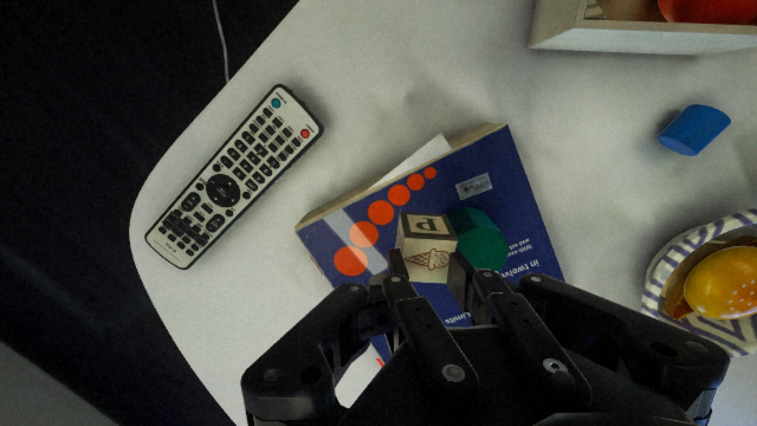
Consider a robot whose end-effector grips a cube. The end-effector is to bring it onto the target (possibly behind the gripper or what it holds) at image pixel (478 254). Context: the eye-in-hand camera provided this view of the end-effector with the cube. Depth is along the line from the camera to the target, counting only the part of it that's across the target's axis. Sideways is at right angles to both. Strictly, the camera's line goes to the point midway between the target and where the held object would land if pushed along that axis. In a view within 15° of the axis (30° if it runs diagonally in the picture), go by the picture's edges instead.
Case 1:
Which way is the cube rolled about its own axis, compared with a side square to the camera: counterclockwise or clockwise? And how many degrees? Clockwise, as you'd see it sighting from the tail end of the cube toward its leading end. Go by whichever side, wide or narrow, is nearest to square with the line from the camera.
Clockwise, 22.3°

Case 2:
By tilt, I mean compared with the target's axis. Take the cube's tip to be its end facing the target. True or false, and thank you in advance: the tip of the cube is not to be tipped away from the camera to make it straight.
False

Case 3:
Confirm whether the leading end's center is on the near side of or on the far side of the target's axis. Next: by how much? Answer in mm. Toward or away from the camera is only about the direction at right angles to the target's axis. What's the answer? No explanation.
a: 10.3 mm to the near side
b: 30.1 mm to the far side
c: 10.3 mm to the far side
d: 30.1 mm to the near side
d

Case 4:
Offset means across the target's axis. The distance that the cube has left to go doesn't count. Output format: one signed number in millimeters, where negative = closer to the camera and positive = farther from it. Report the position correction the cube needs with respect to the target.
30.1

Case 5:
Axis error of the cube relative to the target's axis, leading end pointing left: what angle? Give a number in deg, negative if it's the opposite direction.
1.3

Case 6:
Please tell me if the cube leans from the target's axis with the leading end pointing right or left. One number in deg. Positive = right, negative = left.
-1.3
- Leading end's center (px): [419, 234]
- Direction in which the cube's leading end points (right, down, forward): [-0.02, -0.45, 0.89]
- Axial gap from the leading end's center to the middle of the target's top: 3.3 mm
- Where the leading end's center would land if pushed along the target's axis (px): [418, 232]
